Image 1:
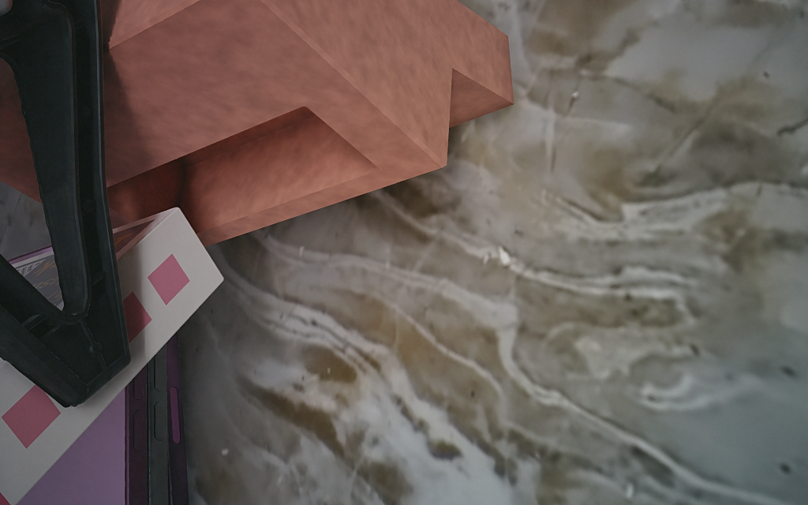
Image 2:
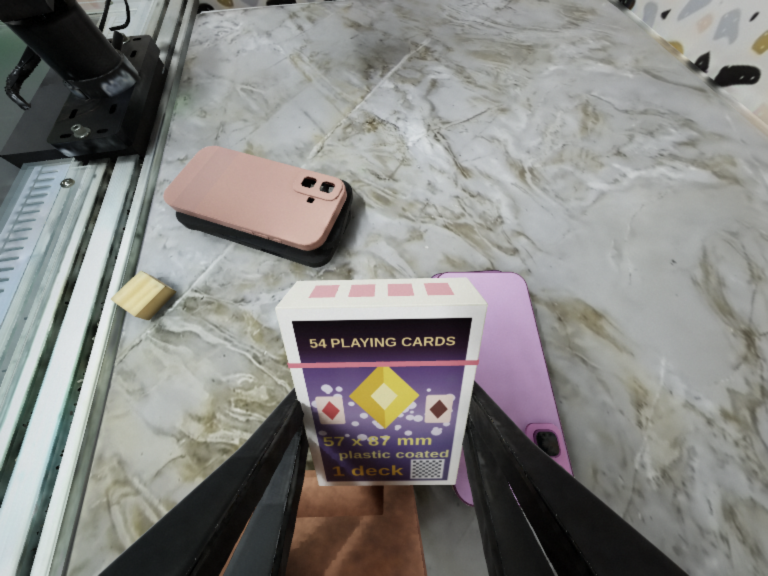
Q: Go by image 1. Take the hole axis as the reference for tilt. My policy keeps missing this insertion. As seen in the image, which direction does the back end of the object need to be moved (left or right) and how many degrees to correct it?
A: Right, 24 degrees
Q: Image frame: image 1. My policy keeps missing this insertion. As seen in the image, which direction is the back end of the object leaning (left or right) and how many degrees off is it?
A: Left, 24 degrees
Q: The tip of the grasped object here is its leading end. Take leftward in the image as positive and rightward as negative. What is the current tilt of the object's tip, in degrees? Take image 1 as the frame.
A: -24°
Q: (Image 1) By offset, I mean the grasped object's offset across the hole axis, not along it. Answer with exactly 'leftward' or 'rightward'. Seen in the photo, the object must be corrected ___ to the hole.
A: rightward
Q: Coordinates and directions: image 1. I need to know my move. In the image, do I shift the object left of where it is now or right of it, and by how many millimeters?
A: Right of it, 21 mm
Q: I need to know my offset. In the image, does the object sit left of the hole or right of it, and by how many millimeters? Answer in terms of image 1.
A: Left of it, 21 mm
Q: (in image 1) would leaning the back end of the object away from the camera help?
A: yes
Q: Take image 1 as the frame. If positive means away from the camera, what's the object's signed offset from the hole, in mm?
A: +28 mm
